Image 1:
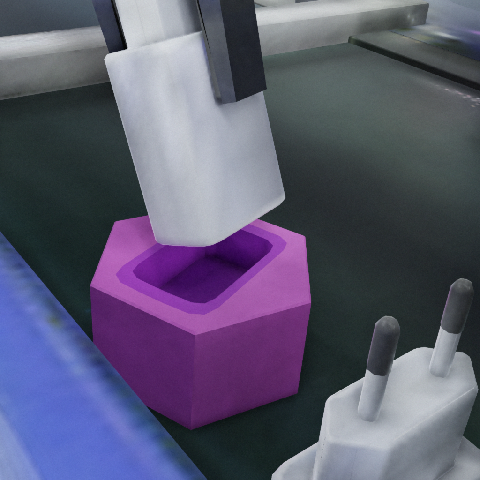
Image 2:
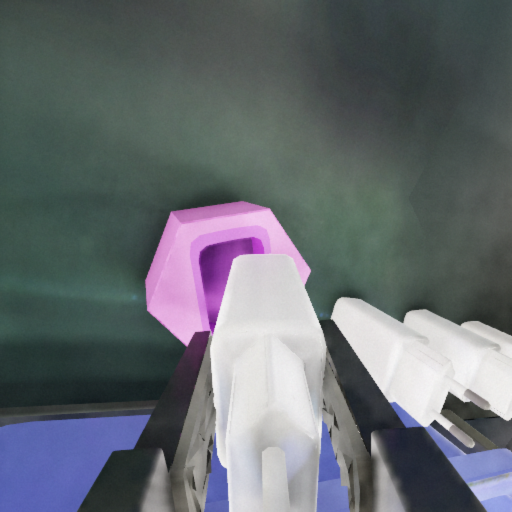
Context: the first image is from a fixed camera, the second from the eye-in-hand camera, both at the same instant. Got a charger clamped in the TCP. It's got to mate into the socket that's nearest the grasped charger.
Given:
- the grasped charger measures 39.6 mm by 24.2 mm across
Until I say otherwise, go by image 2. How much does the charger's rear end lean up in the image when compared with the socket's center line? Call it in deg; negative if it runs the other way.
-0.4
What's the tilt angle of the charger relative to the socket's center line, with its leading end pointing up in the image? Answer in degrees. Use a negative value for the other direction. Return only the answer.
+0.4
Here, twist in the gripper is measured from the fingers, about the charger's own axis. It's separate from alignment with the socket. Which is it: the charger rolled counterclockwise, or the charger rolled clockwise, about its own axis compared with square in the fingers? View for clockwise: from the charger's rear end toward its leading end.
clockwise
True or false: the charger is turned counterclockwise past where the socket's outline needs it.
False
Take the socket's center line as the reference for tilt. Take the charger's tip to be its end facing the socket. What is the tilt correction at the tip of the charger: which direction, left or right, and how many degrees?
Left, 21.1°
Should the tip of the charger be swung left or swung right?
It should be swung left.
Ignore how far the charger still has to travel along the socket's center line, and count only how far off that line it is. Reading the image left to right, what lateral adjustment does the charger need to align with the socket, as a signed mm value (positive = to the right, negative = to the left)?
-6.1 mm
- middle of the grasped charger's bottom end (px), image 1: [223, 221]
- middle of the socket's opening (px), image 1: [205, 257]
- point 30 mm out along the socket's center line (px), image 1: [210, 172]
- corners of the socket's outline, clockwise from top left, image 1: [124, 273], [207, 216], [279, 243], [203, 308]
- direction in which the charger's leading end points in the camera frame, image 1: [0.22, 0.92, 0.31]
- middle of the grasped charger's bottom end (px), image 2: [263, 301]
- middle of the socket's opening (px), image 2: [236, 289]
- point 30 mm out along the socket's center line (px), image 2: [262, 319]
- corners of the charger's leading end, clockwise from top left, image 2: [230, 253], [295, 252], [293, 344], [234, 345]
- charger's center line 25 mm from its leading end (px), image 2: [265, 335]
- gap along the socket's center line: 15.7 mm
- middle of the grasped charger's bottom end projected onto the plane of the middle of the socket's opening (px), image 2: [250, 287]
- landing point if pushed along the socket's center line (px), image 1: [220, 265]
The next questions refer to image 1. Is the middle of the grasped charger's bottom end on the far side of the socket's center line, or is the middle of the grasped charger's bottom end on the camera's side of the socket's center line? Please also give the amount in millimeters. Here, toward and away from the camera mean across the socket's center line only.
3.9 mm to the camera's side
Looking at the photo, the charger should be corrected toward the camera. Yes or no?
No
